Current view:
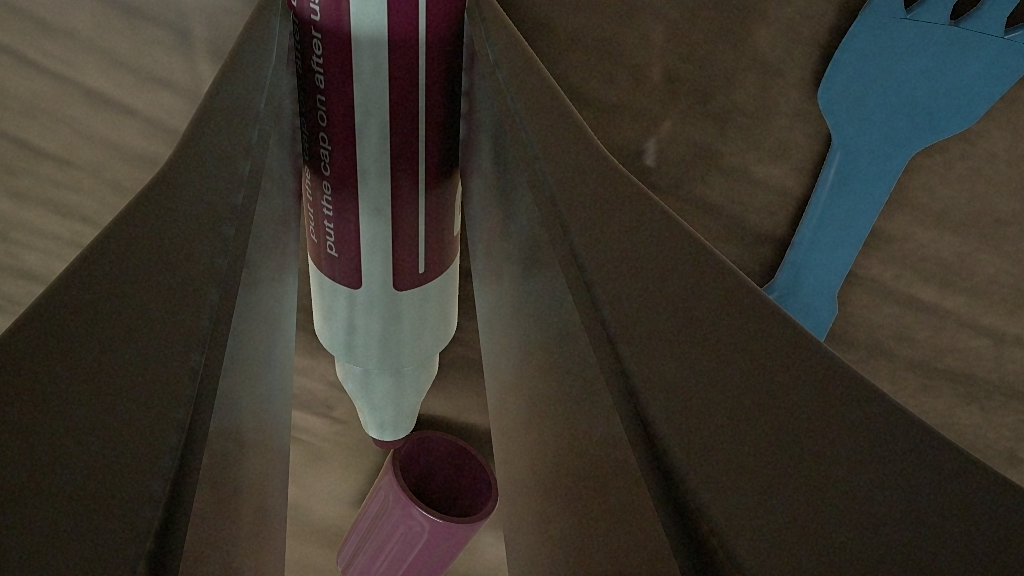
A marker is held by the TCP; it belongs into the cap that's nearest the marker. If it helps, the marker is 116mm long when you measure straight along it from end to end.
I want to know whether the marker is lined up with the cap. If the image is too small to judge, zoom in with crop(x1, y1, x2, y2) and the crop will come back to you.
crop(220, 186, 610, 576)
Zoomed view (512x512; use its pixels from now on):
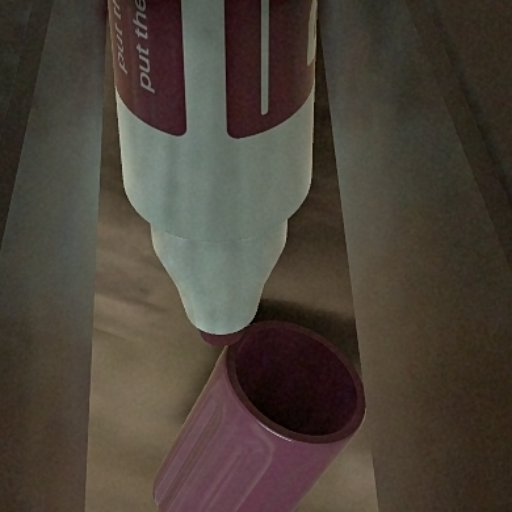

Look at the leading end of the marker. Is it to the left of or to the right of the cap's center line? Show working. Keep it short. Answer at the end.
Leading end at [222, 336], cap at [297, 380]
Gap along the axis ≈ 2.7 mm
Pushed straight in, it lands at [212, 353]
Its miss has a component of 86.1 px to the left
Scale that way ≈ 9.47 px/mm
Offset = 86.1 / 9.47 = 9.1 mm
=> Left

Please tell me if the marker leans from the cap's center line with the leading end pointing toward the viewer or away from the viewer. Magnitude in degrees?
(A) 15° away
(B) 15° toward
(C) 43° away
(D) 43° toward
A

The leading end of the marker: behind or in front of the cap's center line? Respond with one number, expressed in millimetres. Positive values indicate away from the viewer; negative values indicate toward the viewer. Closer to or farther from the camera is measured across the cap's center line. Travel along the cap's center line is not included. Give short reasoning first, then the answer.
Leading end at [222, 336], cap at [297, 380]
Gap along the axis ≈ 2.7 mm
Pushed straight in, it lands at [212, 353]
Its miss has a component of 23.5 px toward the viewer
Scale that way ≈ 6.57 px/mm
Offset = 23.5 / 6.57 = 3.6 mm
=> -3.6

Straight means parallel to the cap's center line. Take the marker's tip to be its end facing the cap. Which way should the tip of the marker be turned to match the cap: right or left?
Left

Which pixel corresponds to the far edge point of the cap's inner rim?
[319, 342]

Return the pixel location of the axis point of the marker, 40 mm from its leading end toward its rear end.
[214, 43]

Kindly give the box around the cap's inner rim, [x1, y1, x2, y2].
[235, 328, 357, 435]

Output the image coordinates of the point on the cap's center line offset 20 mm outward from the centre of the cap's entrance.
[380, 255]

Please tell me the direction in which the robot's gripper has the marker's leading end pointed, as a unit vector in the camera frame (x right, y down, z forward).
[-0.06, 0.72, 0.69]

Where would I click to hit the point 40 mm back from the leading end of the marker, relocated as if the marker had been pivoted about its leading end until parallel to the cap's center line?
[396, 51]

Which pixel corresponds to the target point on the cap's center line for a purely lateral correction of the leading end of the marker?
[307, 364]
